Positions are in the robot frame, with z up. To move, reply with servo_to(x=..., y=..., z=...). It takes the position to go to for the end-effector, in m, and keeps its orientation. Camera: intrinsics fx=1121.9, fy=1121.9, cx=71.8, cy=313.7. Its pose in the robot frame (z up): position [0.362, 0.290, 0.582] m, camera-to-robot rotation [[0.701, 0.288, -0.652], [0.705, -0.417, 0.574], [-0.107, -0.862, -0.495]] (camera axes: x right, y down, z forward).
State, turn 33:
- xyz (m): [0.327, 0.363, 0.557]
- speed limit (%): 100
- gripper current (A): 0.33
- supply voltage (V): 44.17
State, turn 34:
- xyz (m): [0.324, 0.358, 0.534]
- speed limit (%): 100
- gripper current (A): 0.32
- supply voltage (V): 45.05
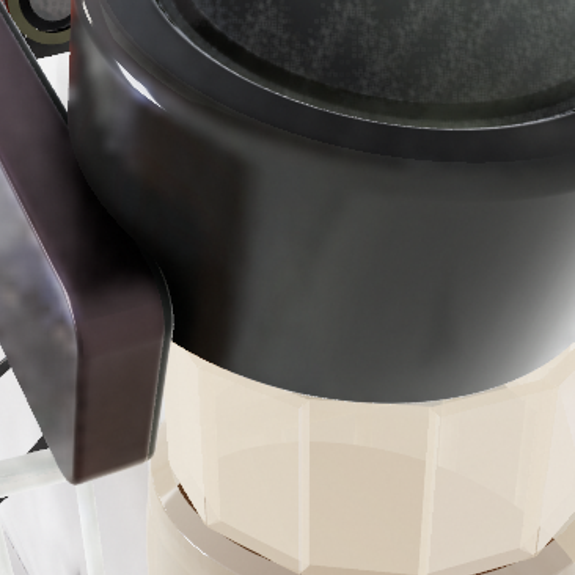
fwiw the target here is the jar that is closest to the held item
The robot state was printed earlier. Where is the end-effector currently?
[0.324, 0.358, 0.534]
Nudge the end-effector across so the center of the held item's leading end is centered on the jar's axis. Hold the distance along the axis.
servo_to(x=0.325, y=0.362, z=0.534)
